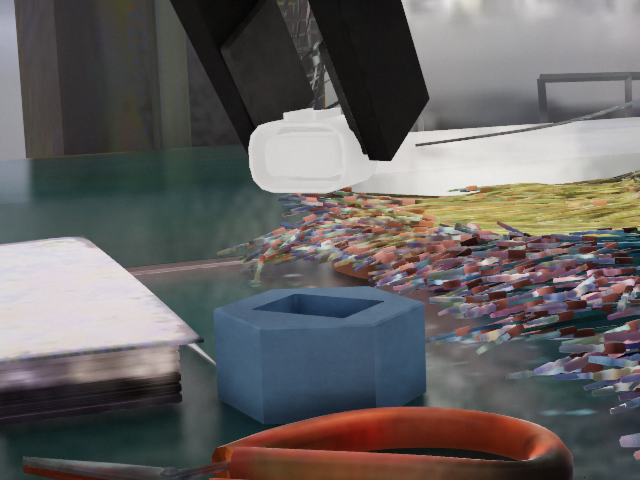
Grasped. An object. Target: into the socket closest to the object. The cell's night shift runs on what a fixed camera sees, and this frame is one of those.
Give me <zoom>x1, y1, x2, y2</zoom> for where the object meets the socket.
<zoom>230, 80, 510, 360</zoom>
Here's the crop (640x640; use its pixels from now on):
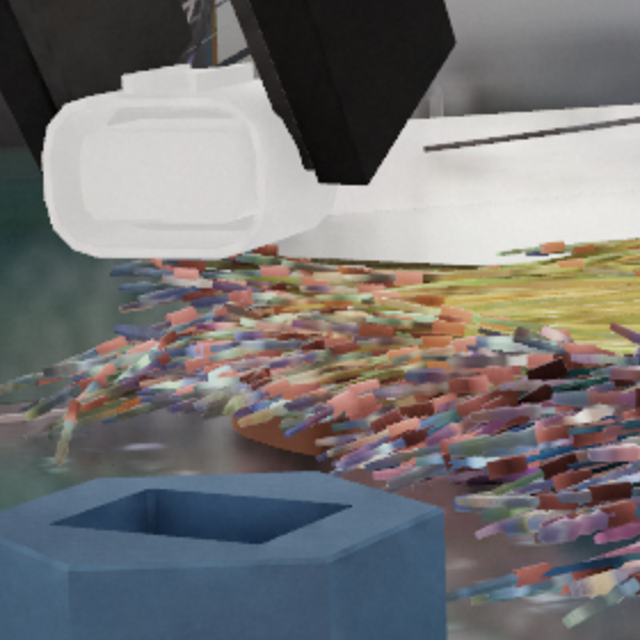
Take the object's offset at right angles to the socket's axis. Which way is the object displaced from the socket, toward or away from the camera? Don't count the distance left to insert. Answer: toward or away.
away
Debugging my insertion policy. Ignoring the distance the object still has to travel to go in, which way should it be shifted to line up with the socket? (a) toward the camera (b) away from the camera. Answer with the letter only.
a
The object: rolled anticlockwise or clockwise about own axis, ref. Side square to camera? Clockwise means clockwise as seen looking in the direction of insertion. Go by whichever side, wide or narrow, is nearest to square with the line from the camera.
Clockwise
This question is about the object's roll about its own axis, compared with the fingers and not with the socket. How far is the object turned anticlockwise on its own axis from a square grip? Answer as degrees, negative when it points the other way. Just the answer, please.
8.3
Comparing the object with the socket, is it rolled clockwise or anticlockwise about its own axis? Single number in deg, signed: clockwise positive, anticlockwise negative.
-6.9
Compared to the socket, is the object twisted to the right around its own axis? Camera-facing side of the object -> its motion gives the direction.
Yes
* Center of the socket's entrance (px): (202, 514)
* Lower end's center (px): (196, 246)
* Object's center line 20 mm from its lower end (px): (189, 82)
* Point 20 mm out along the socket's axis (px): (195, 354)
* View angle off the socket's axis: 78.0°
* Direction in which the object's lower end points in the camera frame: [0.05, 0.98, 0.17]
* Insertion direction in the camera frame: [0.04, 0.99, 0.16]
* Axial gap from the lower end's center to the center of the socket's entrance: 33.0 mm
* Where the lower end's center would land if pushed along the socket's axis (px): (207, 510)
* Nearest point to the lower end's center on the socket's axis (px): (191, 248)
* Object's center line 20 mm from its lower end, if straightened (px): (190, 81)
